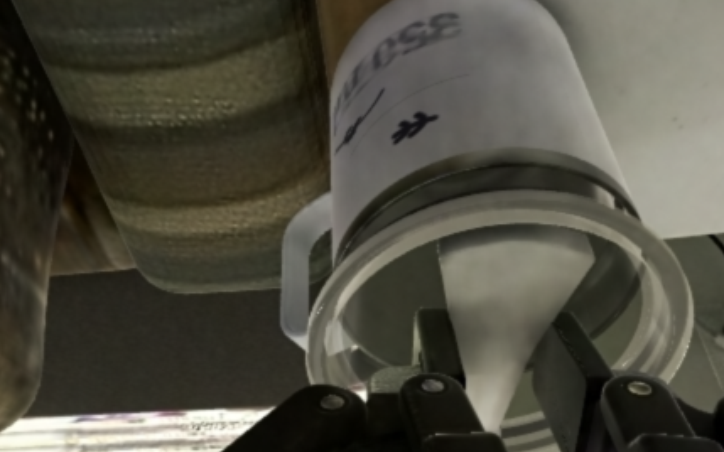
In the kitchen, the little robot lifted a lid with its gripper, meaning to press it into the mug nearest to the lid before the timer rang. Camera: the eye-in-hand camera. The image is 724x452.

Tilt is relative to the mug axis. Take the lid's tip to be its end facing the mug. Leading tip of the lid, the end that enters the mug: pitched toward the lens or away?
Away
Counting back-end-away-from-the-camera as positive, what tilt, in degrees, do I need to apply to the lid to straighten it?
5 degrees
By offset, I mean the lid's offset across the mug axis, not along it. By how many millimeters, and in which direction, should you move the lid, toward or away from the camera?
13.8 mm away from the camera
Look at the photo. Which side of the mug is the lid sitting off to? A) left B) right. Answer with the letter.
A
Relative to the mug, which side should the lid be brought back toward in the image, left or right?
Right
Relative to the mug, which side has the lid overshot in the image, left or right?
Left
